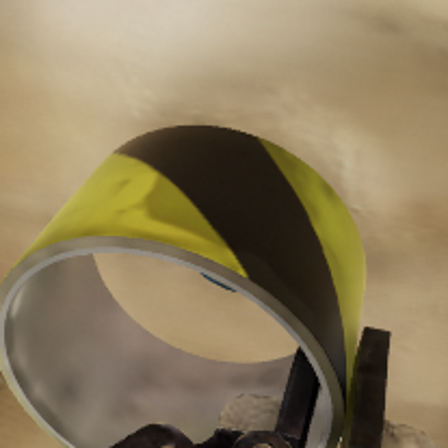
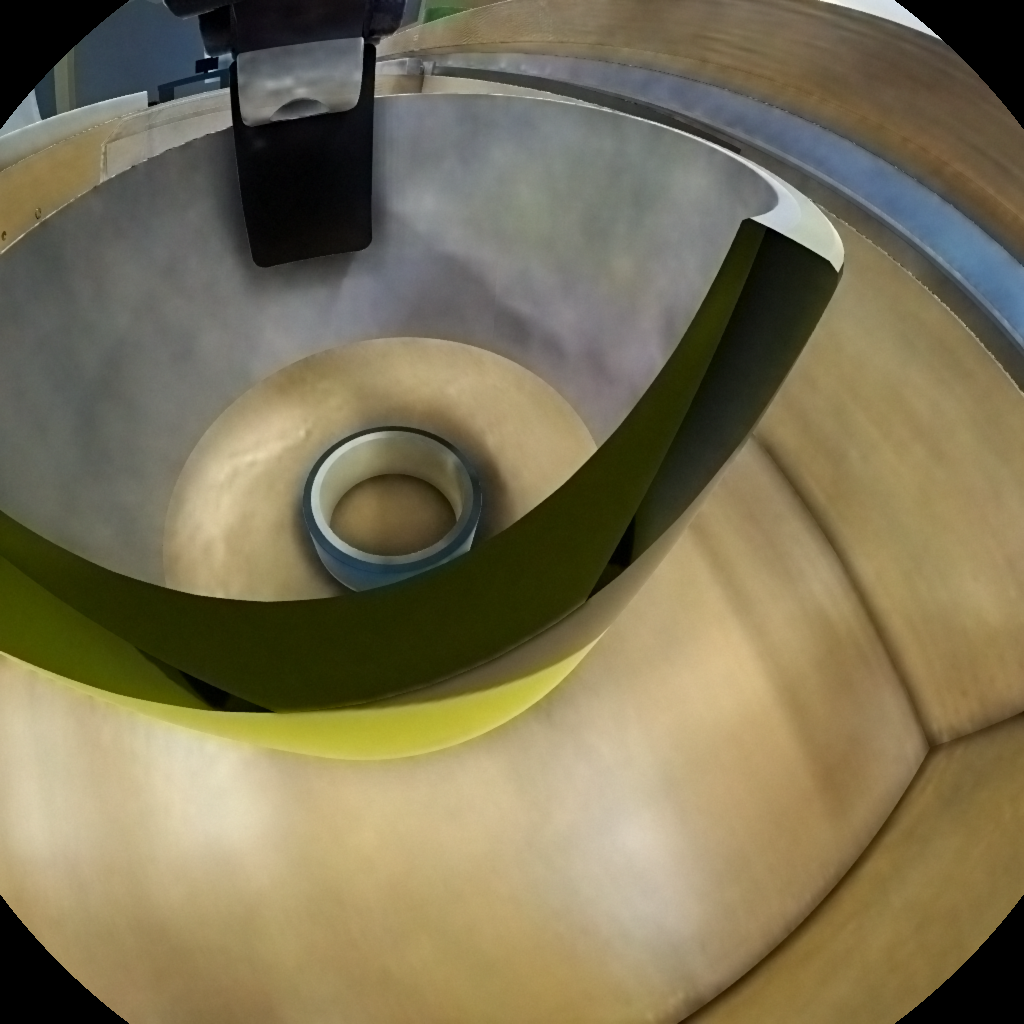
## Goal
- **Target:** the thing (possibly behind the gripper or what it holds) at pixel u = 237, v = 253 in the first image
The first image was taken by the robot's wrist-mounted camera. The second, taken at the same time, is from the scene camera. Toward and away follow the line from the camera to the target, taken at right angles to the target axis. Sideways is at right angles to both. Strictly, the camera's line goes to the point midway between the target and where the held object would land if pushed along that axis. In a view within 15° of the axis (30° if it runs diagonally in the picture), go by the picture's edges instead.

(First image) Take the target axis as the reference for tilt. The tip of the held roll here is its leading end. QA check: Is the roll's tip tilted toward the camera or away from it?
The tip is tilted 7° away from the camera.
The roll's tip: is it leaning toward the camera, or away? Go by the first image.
away
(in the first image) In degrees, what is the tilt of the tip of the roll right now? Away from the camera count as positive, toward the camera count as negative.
+7°
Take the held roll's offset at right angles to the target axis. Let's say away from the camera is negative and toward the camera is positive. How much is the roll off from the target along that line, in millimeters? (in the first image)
+3.2 mm
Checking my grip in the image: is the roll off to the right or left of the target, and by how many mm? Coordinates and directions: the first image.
Left, 4.8 mm
